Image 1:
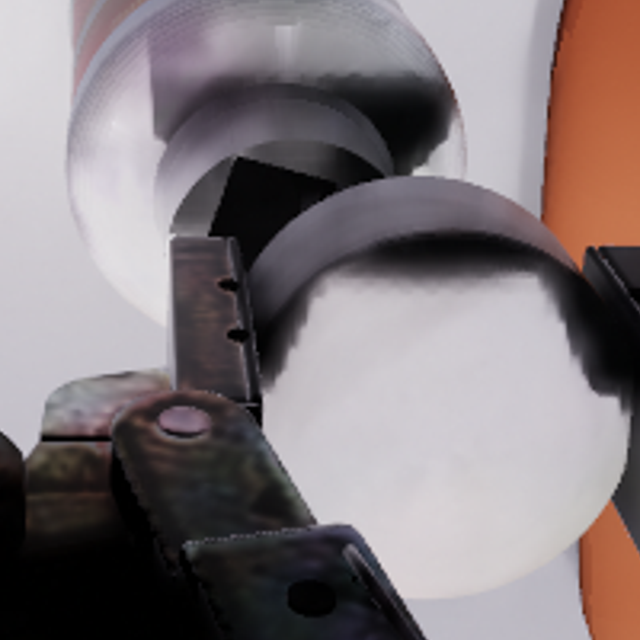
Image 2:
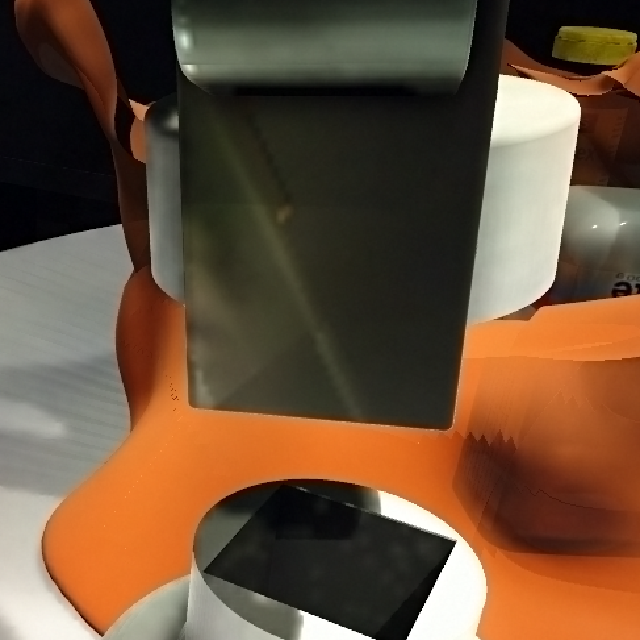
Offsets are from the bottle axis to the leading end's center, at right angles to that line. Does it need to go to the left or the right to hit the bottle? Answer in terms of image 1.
left
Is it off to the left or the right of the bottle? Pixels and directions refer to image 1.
right
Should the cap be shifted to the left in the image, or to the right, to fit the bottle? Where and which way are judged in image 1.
It should be shifted to the left.
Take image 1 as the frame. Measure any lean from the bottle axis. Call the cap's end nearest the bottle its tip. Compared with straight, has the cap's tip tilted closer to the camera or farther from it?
Farther from the camera.
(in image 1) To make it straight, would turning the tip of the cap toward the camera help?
Yes
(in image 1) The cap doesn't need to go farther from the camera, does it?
Yes, it does.
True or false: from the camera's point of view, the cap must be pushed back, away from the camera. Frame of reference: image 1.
True
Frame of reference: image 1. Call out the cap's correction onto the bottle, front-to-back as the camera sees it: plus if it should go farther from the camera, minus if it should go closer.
+1.0 mm
